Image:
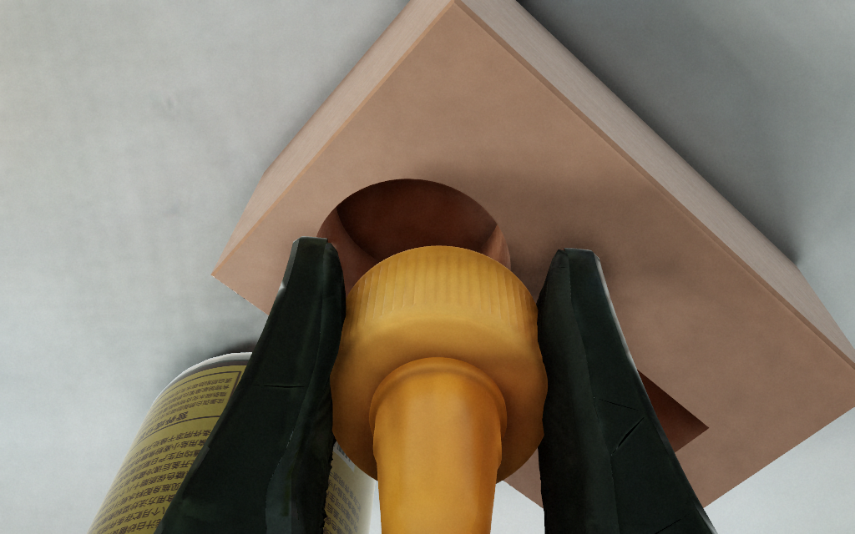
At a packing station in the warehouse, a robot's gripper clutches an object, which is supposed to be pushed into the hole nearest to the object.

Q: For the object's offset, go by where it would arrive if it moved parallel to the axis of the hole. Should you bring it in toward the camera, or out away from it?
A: In toward the camera

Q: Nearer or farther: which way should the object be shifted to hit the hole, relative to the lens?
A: Nearer

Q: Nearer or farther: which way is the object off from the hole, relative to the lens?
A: Farther

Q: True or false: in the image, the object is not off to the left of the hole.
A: True

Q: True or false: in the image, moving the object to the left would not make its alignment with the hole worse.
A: True

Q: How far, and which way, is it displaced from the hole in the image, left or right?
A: 5.3 mm right

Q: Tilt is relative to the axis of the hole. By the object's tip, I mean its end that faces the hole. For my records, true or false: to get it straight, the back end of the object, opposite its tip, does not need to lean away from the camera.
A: False

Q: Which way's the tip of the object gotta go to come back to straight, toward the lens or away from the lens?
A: Toward
